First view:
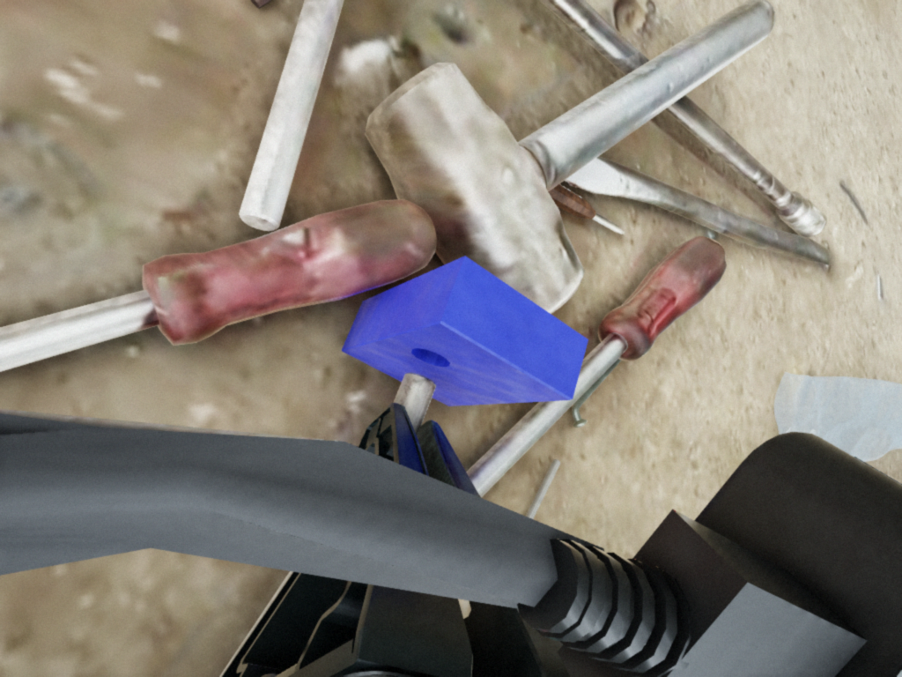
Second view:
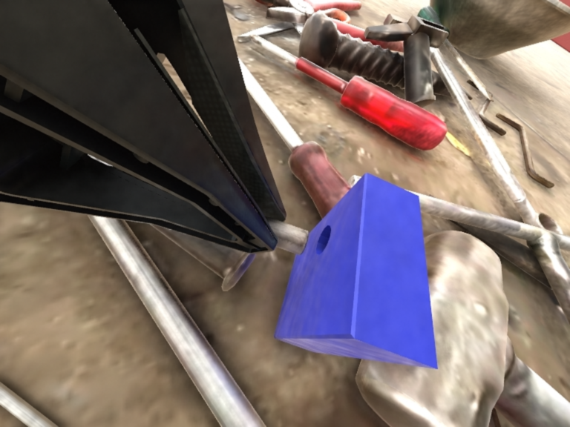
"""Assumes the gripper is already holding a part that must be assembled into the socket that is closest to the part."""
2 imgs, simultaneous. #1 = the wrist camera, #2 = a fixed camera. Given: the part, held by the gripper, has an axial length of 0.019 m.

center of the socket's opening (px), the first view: (430, 357)
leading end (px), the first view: (421, 378)
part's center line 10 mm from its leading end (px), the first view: (408, 410)
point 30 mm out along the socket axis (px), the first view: (393, 457)
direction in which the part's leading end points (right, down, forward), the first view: [0.34, -0.89, 0.29]
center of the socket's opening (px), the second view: (323, 239)
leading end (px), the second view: (304, 243)
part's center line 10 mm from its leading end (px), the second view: (280, 234)
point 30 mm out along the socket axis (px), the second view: (248, 209)
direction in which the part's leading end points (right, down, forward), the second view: [0.94, 0.34, 0.05]
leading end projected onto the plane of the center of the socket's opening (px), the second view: (317, 248)
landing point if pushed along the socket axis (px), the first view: (427, 362)
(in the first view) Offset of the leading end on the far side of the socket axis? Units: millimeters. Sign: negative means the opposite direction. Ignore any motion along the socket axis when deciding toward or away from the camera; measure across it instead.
4.9
